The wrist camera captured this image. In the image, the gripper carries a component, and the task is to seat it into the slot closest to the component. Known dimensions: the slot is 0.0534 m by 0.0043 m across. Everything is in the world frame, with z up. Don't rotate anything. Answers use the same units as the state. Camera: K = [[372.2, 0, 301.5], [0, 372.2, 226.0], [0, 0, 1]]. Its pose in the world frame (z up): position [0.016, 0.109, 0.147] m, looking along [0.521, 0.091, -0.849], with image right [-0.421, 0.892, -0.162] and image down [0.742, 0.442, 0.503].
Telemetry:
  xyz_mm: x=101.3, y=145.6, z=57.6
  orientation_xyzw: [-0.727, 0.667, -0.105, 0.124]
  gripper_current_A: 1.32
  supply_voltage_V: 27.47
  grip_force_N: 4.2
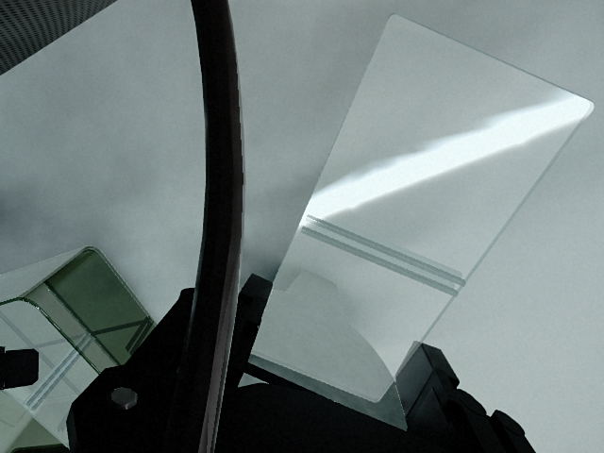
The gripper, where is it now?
x=101.3, y=145.6, z=57.6

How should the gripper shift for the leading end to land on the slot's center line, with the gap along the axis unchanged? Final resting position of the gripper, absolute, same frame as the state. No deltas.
x=101.3, y=143.5, z=62.4

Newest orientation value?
[-0.727, 0.667, -0.105, 0.124]
